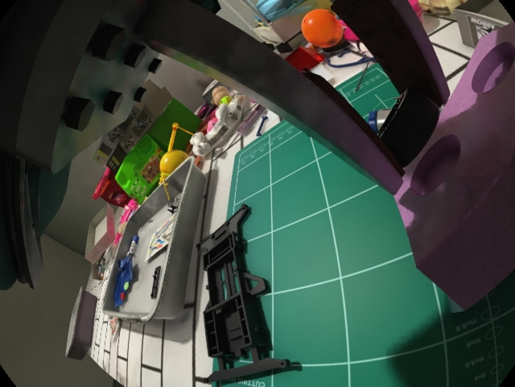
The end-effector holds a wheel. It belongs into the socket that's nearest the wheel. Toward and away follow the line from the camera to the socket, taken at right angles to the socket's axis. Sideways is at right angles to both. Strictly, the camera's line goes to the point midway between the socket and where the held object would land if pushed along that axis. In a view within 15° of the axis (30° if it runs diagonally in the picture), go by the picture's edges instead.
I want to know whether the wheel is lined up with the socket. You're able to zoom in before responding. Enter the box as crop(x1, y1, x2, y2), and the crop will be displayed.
crop(320, 60, 510, 250)
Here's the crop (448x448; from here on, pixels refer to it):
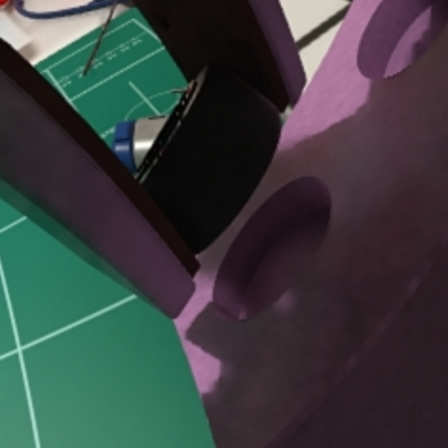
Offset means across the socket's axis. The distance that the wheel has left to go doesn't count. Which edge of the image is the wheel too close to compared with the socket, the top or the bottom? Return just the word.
top
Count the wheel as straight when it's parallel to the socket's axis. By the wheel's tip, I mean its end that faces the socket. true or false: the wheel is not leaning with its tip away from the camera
true
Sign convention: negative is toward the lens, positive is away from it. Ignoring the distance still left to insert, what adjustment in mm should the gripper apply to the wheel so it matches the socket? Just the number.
6.4
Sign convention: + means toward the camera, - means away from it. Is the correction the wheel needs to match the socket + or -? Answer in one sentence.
The correction is -.
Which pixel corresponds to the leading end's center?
(232, 186)
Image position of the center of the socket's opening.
(268, 246)
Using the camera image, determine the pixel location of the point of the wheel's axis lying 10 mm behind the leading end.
(172, 139)
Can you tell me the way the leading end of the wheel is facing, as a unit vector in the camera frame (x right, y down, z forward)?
[0.77, 0.59, -0.25]
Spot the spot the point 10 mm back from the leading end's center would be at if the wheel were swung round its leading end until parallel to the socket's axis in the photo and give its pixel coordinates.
(175, 137)
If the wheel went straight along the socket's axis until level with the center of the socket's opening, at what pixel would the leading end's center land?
(293, 246)
